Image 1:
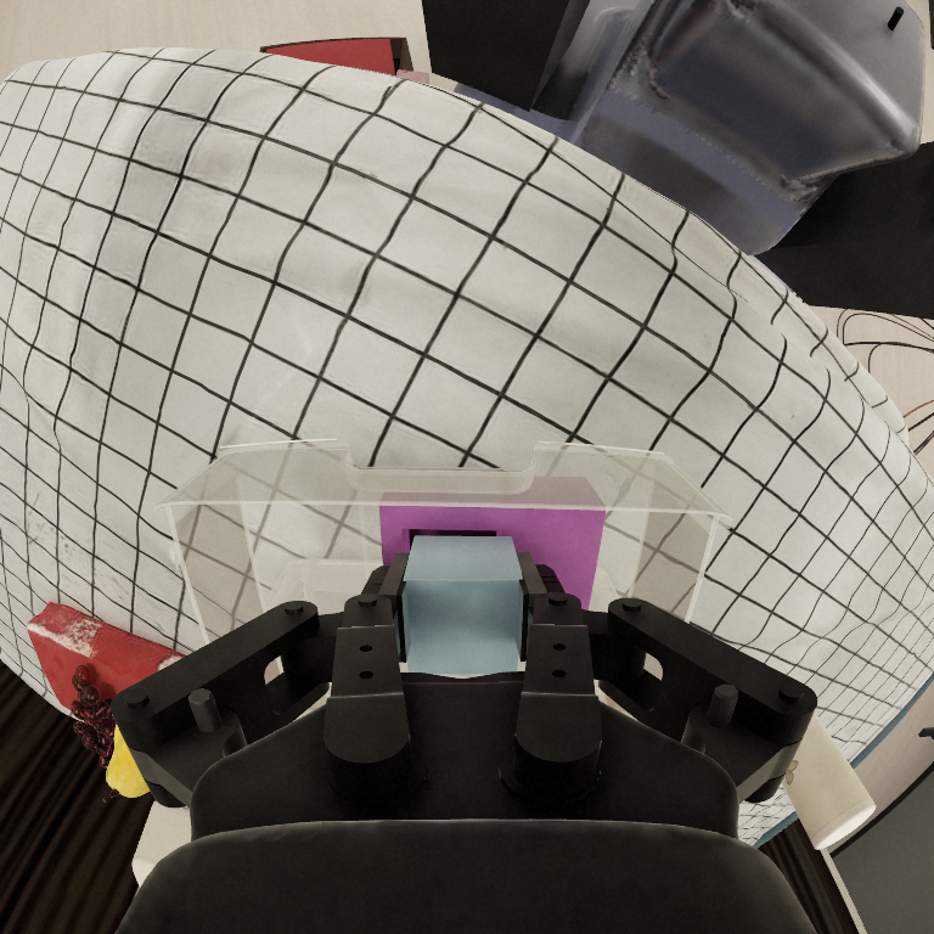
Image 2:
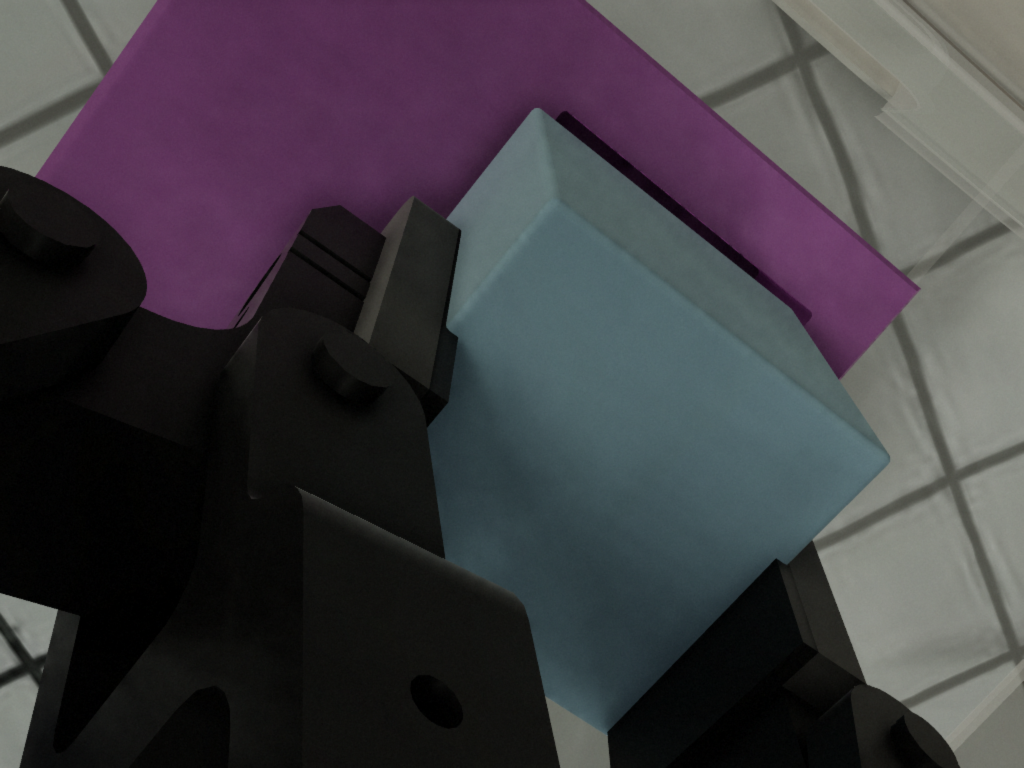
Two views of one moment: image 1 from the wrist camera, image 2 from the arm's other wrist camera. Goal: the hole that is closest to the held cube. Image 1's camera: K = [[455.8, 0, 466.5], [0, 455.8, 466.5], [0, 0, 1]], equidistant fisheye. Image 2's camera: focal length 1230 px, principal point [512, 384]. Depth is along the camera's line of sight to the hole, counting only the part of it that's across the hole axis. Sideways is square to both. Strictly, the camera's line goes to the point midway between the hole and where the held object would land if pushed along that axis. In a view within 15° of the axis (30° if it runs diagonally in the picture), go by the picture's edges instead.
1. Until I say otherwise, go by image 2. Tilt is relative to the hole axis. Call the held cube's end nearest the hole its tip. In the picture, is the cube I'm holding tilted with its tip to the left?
No
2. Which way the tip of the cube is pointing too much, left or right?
It points too much to the right.
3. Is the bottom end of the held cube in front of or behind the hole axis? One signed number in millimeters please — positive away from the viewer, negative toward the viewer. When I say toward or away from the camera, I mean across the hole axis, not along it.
-4
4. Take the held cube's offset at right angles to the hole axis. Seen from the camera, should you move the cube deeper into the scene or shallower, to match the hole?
Deeper
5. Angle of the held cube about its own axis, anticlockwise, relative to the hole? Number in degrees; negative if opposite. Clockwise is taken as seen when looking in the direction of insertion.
0.7
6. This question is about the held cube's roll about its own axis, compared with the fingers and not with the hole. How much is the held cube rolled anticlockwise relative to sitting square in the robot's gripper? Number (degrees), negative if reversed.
-1.0
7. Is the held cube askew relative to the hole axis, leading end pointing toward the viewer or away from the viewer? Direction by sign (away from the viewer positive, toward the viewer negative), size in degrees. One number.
-2.5
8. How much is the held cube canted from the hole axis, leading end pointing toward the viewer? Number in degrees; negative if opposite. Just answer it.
2.5
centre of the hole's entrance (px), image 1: [451, 572]
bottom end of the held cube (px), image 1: [462, 579]
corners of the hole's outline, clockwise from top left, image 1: [401, 528], [502, 530], [496, 610], [405, 608]
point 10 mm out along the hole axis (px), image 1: [450, 587]
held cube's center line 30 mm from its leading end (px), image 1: [463, 622]
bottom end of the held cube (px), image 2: [561, 337]
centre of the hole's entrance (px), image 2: [586, 344]
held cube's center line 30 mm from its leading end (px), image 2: [581, 467]
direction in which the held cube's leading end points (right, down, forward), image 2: [-0.02, -0.40, 0.92]
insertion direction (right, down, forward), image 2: [-0.09, -0.32, 0.94]
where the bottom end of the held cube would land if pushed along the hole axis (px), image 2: [555, 324]
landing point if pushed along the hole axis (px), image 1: [462, 571]
